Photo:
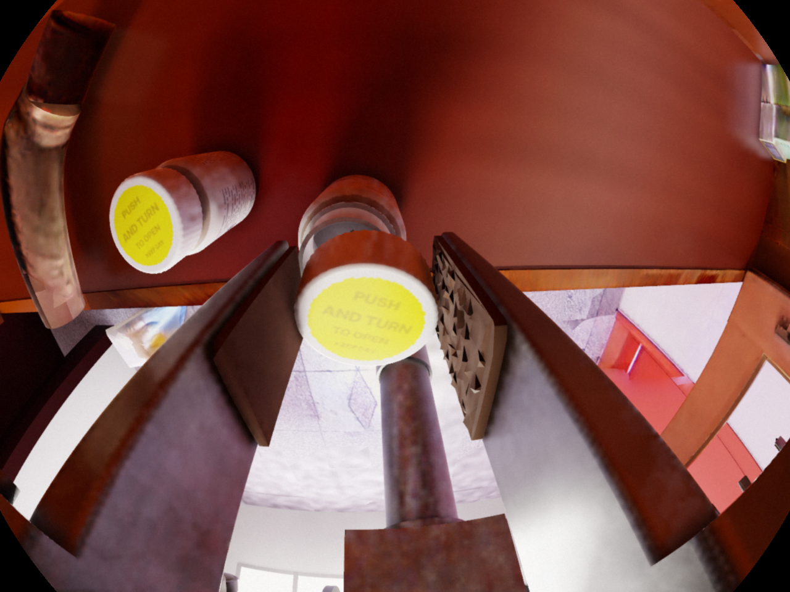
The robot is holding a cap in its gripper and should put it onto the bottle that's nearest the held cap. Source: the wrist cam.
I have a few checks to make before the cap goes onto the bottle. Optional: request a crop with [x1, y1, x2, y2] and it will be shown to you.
[200, 120, 450, 370]
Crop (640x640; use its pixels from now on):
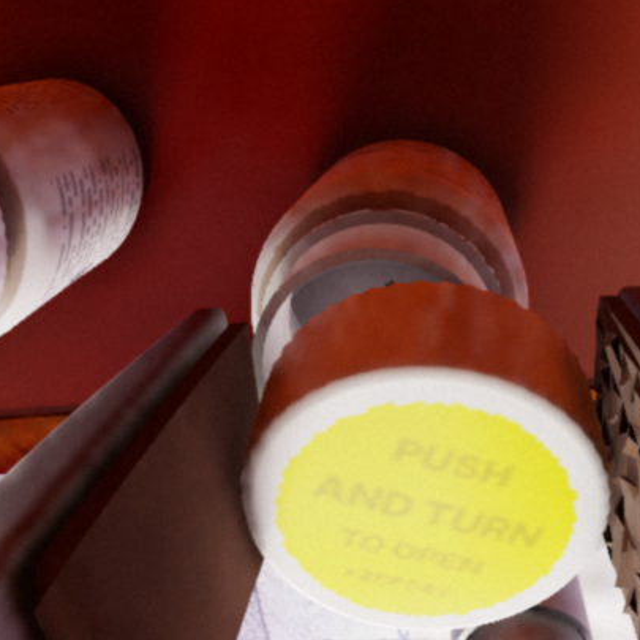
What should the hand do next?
Tilt the cap's rear end 11° towards the camera, pivoting on its leading end. Move the cap 6.9 mm left and 2.1 mm towards the camera. Then guide it straight on.
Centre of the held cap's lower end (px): [427, 428]
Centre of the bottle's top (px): [375, 371]
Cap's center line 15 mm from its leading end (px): [425, 523]
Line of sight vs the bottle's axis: 23°
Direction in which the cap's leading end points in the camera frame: [-0.06, -0.64, 0.76]
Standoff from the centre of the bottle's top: 9.6 mm
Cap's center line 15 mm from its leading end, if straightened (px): [424, 499]
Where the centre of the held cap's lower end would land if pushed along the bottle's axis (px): [428, 393]
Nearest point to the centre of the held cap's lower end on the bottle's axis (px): [368, 404]
